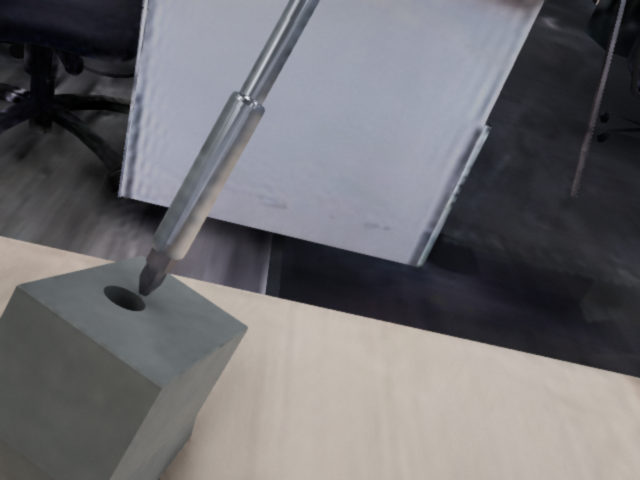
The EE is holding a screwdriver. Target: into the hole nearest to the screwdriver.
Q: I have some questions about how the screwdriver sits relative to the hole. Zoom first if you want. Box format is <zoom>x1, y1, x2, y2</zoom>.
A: <zoom>50, 200, 200, 350</zoom>
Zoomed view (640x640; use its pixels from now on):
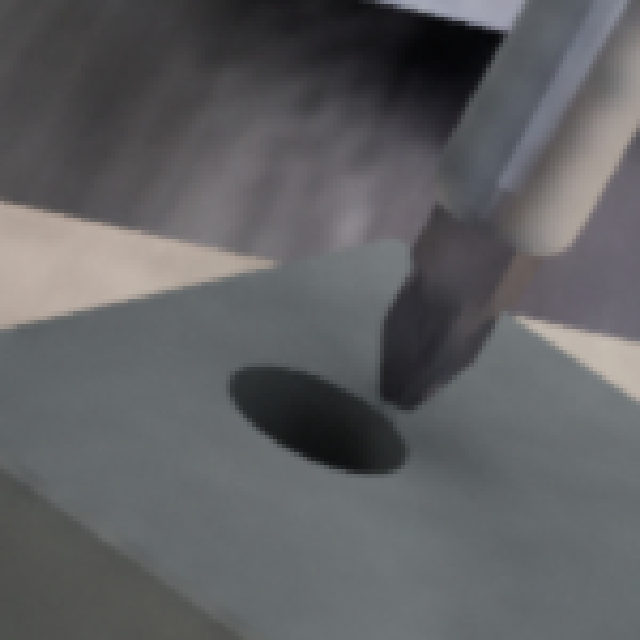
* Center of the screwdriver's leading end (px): (396, 401)
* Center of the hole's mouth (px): (319, 419)
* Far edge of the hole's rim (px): (338, 386)
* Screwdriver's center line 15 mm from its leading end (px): (504, 204)
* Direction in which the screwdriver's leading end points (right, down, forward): [-0.50, 0.86, 0.10]
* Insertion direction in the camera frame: [-0.51, 0.84, 0.19]
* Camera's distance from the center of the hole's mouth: 17.6 cm
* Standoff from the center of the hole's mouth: 1.3 mm
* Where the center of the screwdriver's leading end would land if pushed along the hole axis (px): (387, 418)
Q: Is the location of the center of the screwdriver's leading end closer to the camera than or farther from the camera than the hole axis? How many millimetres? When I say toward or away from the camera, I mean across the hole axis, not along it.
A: 4.8 mm farther
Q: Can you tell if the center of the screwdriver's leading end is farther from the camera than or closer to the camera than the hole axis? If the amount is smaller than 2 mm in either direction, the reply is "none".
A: Farther
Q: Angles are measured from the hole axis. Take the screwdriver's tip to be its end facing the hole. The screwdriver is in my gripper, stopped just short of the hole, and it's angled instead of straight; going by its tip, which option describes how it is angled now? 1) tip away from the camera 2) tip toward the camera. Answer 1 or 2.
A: 2
